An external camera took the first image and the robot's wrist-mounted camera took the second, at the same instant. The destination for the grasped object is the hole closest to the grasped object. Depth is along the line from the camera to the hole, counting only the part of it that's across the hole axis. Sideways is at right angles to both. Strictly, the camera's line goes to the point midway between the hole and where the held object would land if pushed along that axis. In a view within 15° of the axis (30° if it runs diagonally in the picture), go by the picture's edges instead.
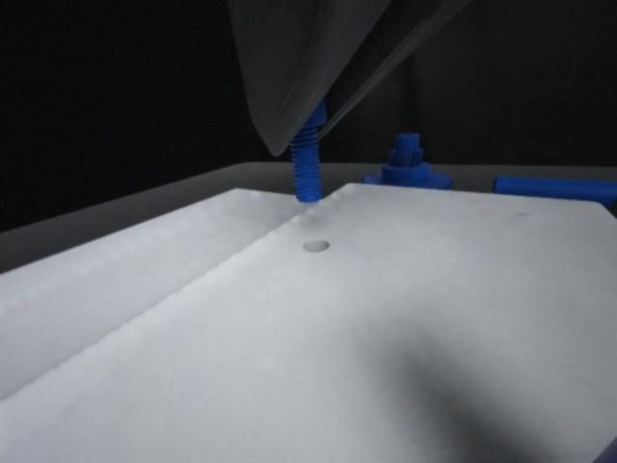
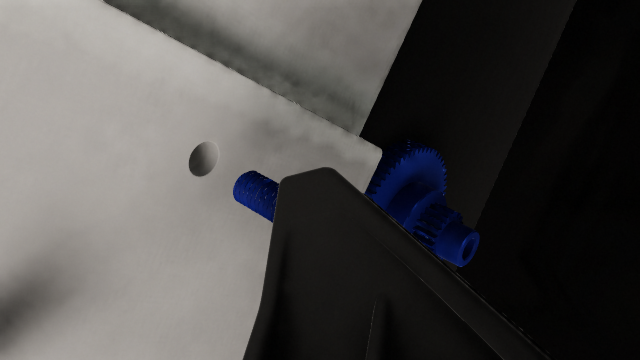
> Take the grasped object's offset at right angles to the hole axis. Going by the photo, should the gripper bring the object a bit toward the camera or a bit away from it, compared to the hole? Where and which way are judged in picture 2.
A bit away from the camera, 1.8 mm.

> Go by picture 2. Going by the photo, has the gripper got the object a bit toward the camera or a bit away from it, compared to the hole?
A bit toward the camera, 1.8 mm.

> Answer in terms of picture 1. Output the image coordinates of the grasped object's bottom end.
(309, 198)

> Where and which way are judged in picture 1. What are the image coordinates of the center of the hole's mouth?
(315, 245)

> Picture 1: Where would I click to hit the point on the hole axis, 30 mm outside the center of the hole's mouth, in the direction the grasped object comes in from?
(307, 154)

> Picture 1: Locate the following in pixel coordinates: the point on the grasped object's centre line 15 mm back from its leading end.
(304, 146)

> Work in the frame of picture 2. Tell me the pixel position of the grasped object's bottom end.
(246, 186)

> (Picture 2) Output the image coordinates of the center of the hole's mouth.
(204, 159)

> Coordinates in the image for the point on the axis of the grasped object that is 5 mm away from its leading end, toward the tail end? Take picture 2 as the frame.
(260, 194)

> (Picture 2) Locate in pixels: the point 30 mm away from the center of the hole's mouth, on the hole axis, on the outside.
(290, 207)

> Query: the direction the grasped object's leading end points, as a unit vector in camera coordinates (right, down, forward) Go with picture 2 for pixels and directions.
[-0.72, -0.37, 0.58]

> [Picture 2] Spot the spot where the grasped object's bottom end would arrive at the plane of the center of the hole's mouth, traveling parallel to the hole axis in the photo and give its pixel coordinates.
(198, 159)

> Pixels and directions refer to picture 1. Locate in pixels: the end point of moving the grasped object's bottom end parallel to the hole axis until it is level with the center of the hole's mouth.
(314, 247)

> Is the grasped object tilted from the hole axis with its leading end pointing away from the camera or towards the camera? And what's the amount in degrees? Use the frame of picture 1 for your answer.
0°
